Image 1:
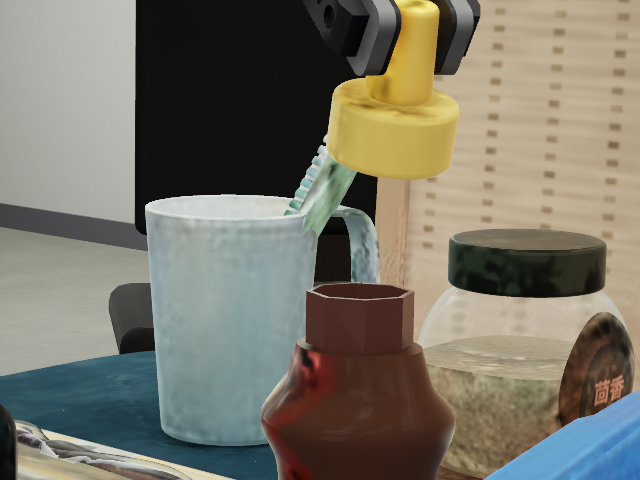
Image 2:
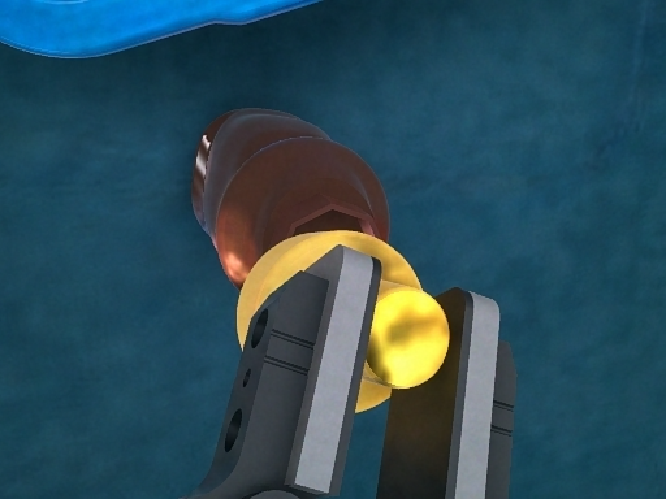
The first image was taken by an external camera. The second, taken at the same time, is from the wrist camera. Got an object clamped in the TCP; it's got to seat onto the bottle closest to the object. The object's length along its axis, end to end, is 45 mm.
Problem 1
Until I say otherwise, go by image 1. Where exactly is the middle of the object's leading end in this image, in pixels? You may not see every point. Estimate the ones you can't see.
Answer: (388, 158)
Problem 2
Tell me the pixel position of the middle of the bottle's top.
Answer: (360, 290)
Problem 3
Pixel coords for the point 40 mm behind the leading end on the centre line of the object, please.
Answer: (408, 21)
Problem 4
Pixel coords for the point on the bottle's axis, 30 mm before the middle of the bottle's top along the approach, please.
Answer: (362, 183)
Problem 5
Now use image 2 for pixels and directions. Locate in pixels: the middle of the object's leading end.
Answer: (316, 315)
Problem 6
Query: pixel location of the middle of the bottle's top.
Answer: (333, 260)
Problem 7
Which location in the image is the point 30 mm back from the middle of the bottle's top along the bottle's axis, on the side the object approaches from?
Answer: (365, 295)
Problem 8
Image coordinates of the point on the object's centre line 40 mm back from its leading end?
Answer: (393, 335)
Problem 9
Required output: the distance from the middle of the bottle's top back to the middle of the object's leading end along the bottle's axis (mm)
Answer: 36 mm
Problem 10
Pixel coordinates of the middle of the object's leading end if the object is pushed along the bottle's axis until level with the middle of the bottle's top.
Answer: (285, 270)
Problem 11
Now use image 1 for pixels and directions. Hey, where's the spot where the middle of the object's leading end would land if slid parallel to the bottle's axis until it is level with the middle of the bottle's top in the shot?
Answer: (385, 284)
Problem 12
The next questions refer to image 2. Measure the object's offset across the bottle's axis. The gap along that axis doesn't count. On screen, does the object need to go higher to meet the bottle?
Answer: Yes
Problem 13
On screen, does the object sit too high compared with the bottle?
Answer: No
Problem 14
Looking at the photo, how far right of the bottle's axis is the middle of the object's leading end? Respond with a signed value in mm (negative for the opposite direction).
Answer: -12
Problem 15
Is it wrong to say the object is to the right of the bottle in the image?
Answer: Yes
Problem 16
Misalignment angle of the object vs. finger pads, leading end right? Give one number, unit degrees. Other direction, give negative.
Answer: -1
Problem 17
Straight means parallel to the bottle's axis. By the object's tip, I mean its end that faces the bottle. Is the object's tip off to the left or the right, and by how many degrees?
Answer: The left, 6°
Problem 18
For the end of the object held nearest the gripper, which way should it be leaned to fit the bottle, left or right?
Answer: left
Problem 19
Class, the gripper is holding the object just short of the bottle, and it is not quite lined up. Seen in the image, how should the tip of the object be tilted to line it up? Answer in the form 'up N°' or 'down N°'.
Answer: up 14°
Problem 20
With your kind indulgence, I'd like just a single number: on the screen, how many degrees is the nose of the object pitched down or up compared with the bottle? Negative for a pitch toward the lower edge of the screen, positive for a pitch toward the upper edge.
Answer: -14°
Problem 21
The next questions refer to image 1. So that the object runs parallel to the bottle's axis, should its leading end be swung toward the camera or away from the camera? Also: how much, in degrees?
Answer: Toward, 14°
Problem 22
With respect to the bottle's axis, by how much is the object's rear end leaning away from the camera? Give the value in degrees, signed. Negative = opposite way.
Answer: -14
